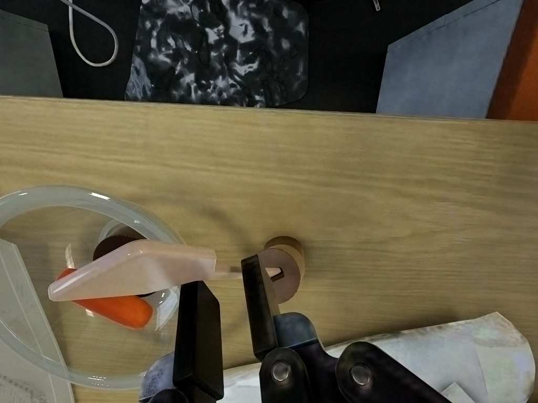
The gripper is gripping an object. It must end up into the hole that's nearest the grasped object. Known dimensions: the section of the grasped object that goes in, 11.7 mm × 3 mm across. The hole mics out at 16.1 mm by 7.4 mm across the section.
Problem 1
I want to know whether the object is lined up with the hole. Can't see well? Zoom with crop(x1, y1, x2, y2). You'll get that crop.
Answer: crop(220, 220, 320, 320)
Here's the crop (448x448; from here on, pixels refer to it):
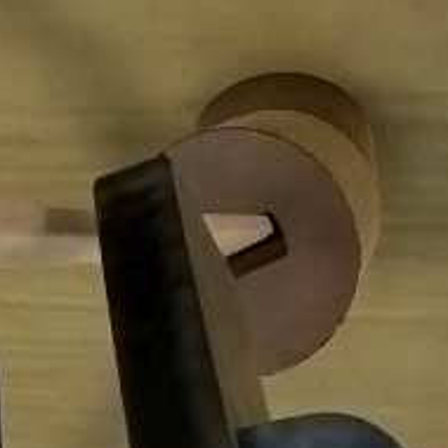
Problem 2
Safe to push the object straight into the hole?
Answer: Not yet. Swing the object's back end 3° right and 9° down in the image, pivoting on its leading end. Move the object 2.6 mm down in the image. Then push it straight in.
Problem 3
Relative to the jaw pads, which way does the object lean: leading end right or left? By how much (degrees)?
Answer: 6° right
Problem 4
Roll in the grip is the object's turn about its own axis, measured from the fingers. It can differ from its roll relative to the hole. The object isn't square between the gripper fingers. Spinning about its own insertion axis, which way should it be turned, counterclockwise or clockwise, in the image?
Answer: clockwise
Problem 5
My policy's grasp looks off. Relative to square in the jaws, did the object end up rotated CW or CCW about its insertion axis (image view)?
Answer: CCW
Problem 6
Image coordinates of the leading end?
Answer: (240, 239)
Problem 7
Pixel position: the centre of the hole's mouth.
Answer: (235, 251)
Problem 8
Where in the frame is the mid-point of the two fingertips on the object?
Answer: (39, 274)
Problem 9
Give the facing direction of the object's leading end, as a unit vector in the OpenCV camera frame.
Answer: [0.24, 0.25, 0.94]
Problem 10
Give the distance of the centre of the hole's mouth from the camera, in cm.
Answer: 19.8 cm
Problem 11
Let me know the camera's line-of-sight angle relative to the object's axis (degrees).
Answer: 13
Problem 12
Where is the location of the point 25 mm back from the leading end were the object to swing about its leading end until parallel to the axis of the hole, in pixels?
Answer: (206, 269)
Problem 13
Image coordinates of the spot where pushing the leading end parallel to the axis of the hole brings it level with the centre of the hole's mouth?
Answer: (244, 235)
